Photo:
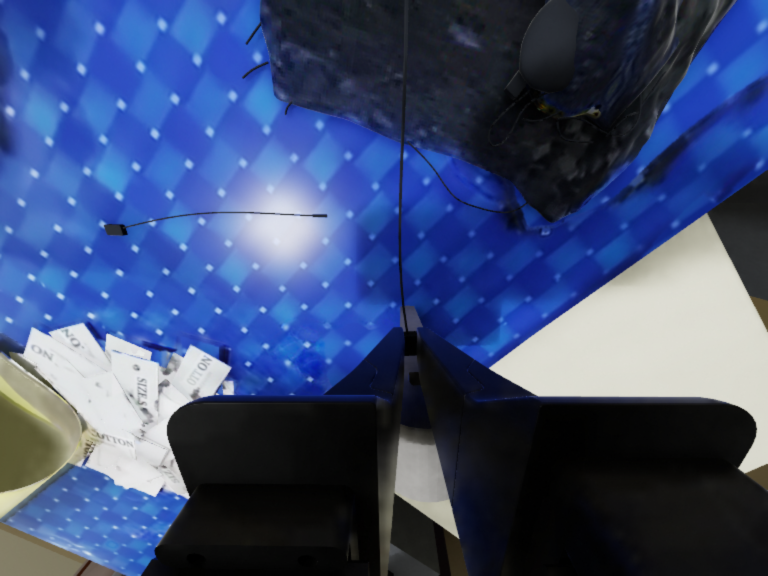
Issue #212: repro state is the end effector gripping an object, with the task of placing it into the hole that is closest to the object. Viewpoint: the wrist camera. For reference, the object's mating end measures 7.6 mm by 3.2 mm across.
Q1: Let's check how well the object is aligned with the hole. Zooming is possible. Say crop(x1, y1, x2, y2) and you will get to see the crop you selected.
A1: crop(350, 270, 480, 400)
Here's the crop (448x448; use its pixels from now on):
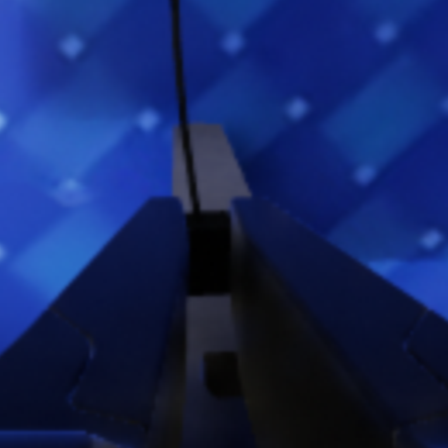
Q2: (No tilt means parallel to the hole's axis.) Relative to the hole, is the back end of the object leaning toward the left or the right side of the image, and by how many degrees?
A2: Toward the right side, 4 degrees
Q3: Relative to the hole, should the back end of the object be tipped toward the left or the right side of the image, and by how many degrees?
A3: Toward the left side, 4 degrees
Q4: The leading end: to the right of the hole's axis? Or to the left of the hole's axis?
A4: left
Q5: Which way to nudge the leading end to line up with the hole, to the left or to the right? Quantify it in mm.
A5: 5 mm right
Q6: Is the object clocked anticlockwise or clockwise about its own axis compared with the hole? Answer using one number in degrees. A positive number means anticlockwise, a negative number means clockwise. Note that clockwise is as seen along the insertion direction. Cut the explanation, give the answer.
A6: 2
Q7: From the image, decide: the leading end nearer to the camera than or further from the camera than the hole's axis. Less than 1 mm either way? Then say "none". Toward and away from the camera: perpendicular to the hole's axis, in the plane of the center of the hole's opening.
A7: further
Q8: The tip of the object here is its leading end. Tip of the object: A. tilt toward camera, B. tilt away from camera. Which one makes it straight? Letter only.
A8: A
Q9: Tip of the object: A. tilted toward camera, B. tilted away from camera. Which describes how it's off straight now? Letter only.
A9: B
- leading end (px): (203, 288)
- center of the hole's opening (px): (248, 372)
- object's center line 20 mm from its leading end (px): (209, 157)
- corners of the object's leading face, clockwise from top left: (174, 281), (229, 278), (233, 296), (177, 299)
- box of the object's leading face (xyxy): [174, 278, 233, 299]
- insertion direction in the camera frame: [0.07, 0.94, 0.34]
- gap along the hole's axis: 11 mm
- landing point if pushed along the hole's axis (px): (206, 359)
